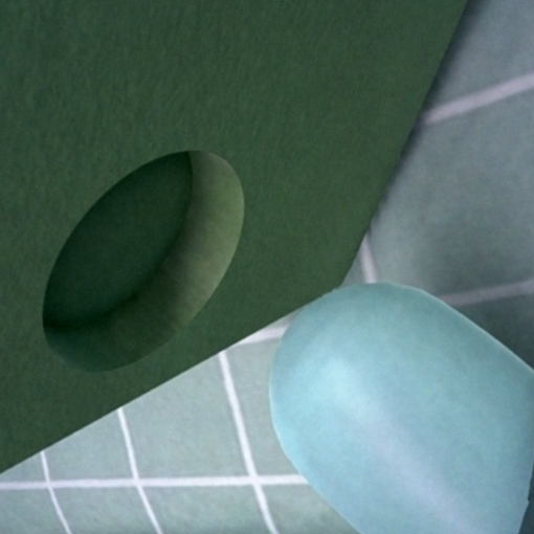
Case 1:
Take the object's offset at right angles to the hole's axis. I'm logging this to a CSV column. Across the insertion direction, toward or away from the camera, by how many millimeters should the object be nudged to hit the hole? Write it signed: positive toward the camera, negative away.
19.0
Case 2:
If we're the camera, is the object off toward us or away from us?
away from us
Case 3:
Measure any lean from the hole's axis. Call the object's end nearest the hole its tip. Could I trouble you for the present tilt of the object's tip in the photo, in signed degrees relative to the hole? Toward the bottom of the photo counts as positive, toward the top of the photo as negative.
-4°
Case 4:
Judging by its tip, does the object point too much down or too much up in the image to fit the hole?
up
